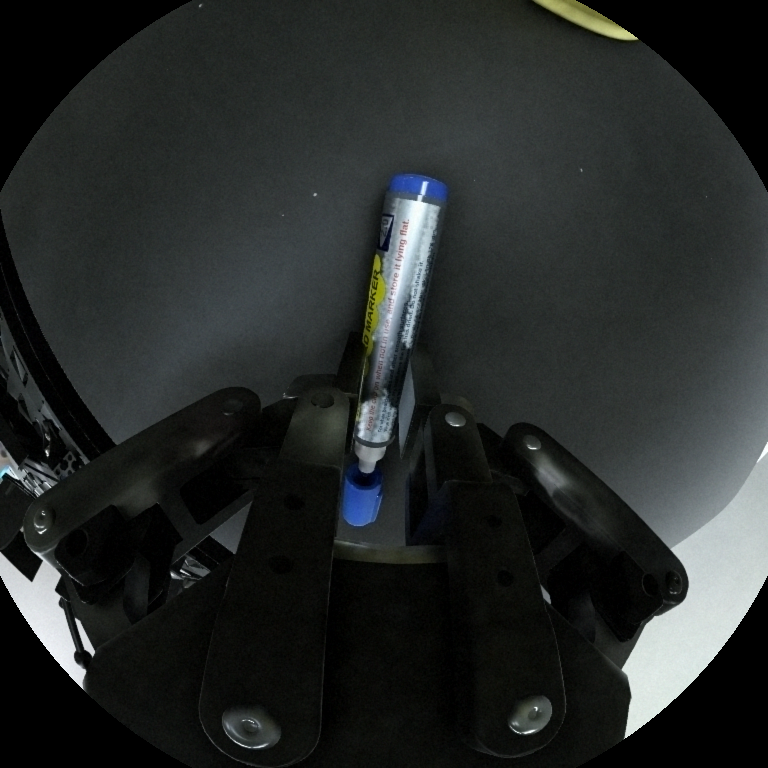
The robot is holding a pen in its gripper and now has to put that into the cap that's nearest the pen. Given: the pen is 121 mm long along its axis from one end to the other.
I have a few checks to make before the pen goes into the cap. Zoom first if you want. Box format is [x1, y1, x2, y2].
[320, 420, 420, 520]
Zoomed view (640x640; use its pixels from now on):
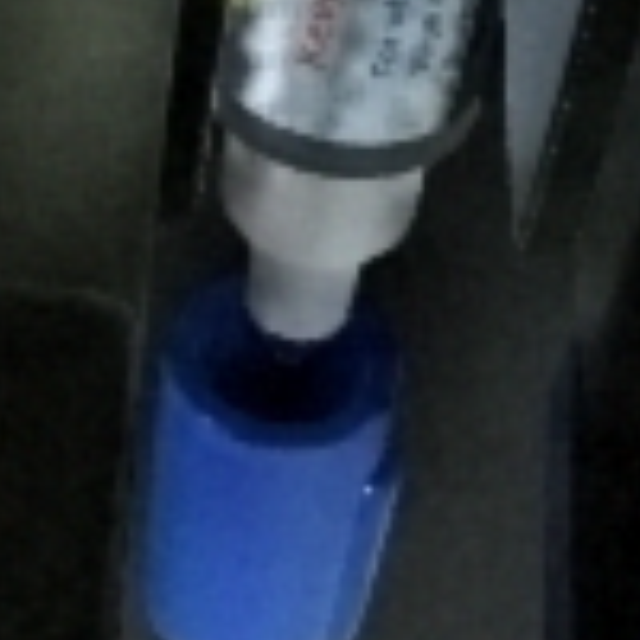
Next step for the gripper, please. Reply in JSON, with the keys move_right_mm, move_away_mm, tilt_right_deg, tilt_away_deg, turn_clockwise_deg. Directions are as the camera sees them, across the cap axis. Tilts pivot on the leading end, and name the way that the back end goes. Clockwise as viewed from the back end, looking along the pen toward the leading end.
{"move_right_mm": -0.3, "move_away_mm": 2.0, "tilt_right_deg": 0, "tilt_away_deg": 0, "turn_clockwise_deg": 0}
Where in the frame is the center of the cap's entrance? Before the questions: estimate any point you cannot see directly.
[283, 354]
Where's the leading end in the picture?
[287, 357]
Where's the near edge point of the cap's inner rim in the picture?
[271, 422]
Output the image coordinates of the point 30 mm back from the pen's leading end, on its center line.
[343, 50]
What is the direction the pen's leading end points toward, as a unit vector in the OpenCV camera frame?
[-0.16, 0.83, 0.53]
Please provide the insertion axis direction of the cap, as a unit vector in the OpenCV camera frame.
[-0.15, 0.84, 0.52]
